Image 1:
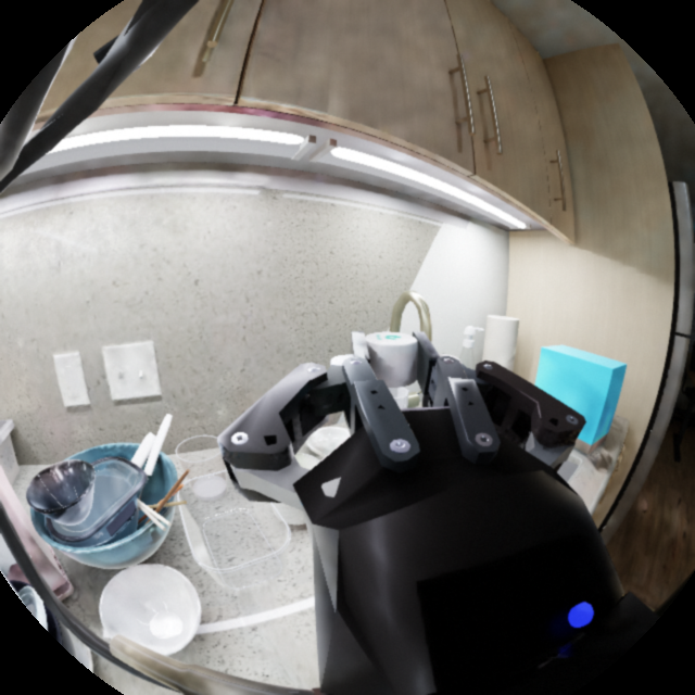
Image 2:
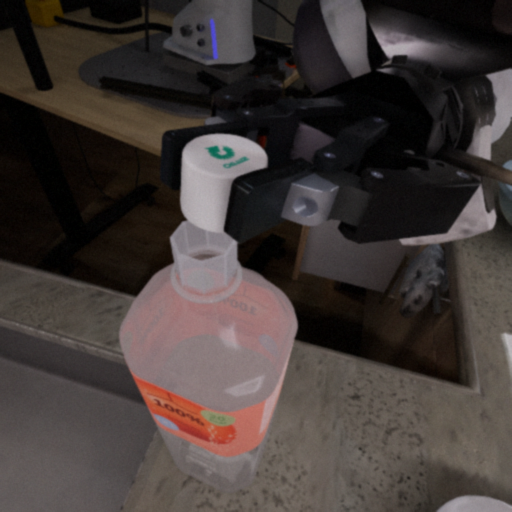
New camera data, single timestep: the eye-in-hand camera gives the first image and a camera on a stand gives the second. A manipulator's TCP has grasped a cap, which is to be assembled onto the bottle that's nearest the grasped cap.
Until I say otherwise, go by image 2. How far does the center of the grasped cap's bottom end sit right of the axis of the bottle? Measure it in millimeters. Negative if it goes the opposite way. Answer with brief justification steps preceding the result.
Leading end at (223, 205), bottle at (203, 237)
Gap along the axis ≈ 12.7 mm
Pushed straight on, it lands at (223, 229)
Its miss has a component of 20.2 px right
Scale that way ≈ 2.42 px/mm
Offset = 20.2 / 2.42 = 8.3 mm
=> 8.3
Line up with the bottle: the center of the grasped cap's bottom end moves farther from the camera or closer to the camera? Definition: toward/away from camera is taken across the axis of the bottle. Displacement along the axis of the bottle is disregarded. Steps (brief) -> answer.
Image 2: leading end at (223, 205), bottle at (203, 237)
Image 1: leading end at (389, 376), bottle at (388, 390)
Let g be the gap along the axis, d the offset away from image 2's camera, and s the offset to the right in image 2
s ≈ 8.3 mm
In image 2 it looks 12.0 mm out along the axis: 0.71 g + 0.7 d - 0.03 s = 12.0
In image 1 it looks 8.4 mm out along the axis: 0.93 g - 0.17 d - 0.32 s = 8.4
Solving: g = 12.7 mm, d = 4.6 mm
=> Closer
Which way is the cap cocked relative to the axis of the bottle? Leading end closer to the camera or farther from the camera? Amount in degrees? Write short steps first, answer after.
If it were straight, the cap would be seen about 50° from end-on
It's seen about 52° from end-on
Its top leans 52 - 50 = 2° farther from the camera, so its leading end points closer to the camera
=> 2° closer
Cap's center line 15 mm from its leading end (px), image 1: (390, 352)
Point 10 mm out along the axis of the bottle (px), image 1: (389, 375)
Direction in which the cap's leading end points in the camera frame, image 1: [-0.01, 0.96, 0.29]
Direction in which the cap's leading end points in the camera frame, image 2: [-0.11, 0.70, 0.71]
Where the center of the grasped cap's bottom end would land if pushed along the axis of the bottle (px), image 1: (387, 396)
